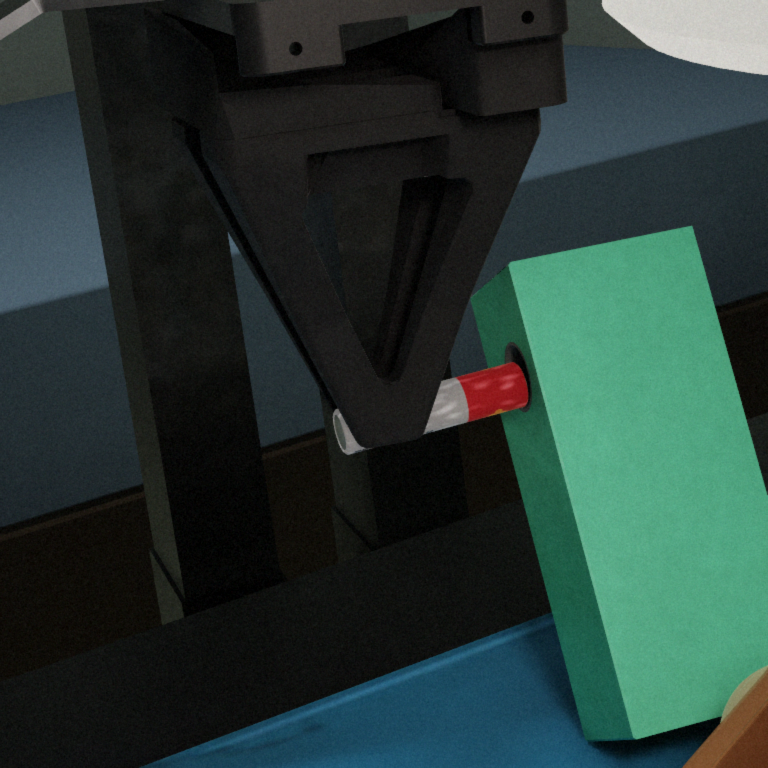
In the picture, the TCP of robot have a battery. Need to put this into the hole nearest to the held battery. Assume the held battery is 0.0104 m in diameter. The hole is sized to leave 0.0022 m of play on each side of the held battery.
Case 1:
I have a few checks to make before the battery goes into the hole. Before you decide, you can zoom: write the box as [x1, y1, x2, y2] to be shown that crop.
[410, 280, 620, 490]
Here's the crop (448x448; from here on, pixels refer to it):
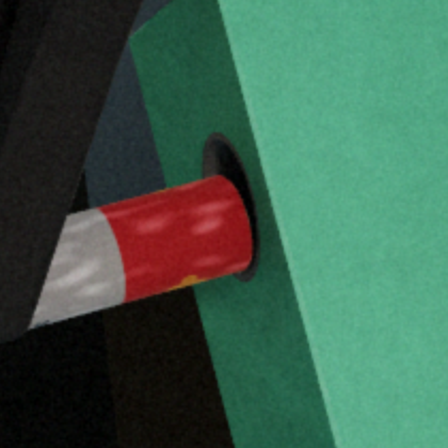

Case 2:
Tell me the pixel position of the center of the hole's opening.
(230, 207)

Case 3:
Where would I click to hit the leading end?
(244, 219)

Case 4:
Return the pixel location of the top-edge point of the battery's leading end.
(231, 172)

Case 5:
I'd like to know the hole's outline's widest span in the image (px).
138 px

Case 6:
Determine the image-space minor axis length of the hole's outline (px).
45 px

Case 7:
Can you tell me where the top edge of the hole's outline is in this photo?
(215, 139)

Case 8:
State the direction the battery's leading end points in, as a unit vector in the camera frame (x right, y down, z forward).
[0.94, -0.25, 0.23]

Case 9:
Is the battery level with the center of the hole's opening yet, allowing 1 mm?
yes

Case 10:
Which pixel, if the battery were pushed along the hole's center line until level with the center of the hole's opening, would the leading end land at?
(249, 218)

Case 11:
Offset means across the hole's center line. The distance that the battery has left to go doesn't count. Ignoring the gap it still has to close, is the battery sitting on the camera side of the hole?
Yes

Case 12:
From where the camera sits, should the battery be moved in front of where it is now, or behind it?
behind

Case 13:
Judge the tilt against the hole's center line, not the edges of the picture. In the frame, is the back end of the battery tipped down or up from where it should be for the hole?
down

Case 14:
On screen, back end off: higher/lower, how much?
Lower, 3°

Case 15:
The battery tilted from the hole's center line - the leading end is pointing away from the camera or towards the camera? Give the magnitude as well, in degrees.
towards, 2 degrees
